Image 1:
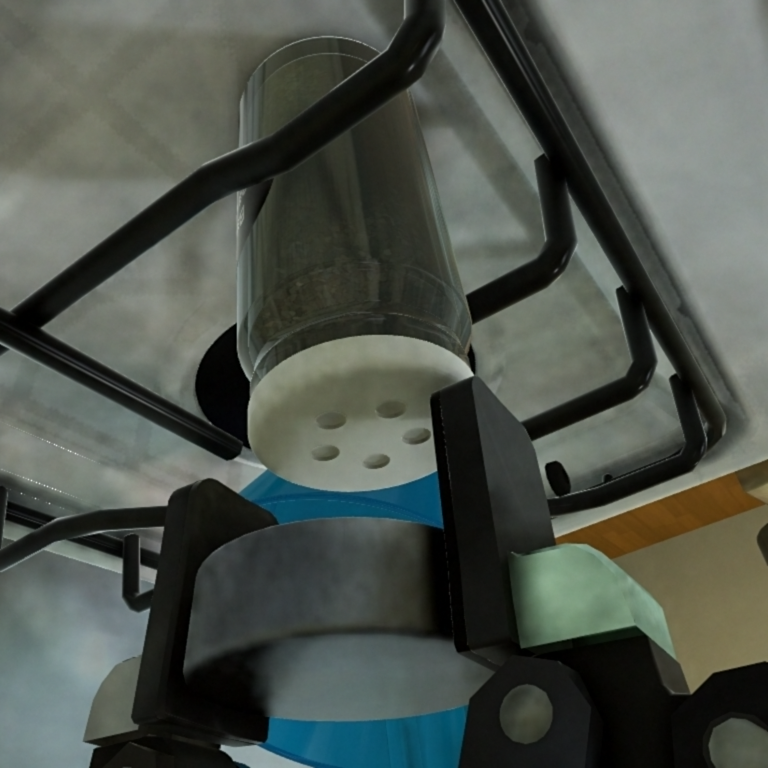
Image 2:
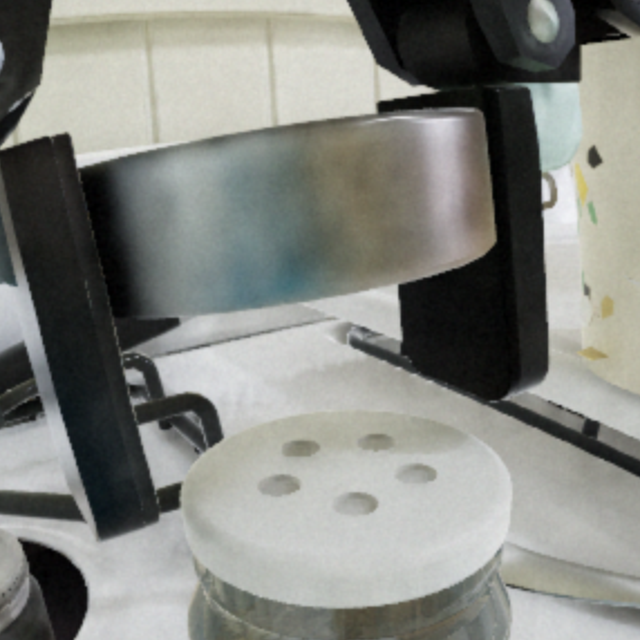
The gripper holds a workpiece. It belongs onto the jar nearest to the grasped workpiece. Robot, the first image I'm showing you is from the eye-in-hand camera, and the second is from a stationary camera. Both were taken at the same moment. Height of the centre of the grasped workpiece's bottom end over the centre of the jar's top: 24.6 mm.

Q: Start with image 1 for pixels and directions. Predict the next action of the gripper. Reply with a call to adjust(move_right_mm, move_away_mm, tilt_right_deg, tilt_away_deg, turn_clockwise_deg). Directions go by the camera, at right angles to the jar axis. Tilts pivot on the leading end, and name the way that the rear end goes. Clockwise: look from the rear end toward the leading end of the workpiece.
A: adjust(5.3, 0.0, 5, 0, 0)
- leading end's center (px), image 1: x=350, y=583
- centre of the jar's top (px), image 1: x=368, y=437
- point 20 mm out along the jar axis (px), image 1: x=382, y=549
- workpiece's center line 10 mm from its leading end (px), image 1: x=350, y=654
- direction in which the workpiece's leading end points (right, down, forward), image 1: [-0.03, -0.79, 0.61]
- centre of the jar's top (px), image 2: x=345, y=468
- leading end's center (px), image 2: x=287, y=261
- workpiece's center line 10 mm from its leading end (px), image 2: x=272, y=169
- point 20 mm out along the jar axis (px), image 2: x=339, y=301
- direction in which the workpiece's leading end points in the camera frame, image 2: [0.15, 0.88, 0.46]
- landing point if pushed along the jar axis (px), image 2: x=300, y=469
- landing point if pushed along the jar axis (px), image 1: x=336, y=441
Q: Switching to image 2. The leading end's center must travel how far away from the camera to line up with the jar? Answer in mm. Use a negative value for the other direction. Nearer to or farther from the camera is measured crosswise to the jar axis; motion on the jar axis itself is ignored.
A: -0.3
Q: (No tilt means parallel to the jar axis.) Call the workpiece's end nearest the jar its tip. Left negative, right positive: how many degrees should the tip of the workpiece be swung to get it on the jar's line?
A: -5.4°
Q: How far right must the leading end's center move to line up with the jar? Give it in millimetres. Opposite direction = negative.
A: 5.3
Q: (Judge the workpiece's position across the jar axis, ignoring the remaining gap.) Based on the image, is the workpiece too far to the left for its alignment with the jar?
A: Yes
